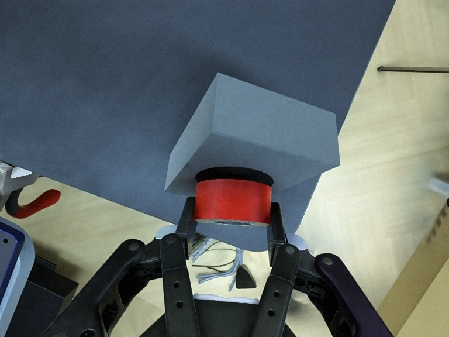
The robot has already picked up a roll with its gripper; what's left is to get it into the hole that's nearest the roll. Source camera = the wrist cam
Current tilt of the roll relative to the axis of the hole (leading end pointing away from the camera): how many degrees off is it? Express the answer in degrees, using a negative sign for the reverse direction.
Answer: -6.3
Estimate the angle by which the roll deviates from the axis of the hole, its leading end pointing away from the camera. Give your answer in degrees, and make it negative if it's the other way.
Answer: -6.3
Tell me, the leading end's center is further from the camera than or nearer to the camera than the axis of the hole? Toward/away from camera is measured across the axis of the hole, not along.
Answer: further
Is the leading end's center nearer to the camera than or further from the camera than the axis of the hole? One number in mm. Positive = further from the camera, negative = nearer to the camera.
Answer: 5
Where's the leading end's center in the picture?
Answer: (233, 187)
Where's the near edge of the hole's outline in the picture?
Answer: (235, 166)
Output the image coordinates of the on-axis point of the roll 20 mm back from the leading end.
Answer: (232, 216)
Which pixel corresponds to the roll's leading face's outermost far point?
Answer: (233, 194)
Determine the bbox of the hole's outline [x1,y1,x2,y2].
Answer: [195, 166, 273, 192]
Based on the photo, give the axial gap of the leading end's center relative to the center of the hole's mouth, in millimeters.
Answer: 3 mm
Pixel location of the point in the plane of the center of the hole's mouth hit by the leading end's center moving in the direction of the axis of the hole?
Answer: (234, 183)
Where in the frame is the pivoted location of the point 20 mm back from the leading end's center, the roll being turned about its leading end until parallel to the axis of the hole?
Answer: (232, 216)
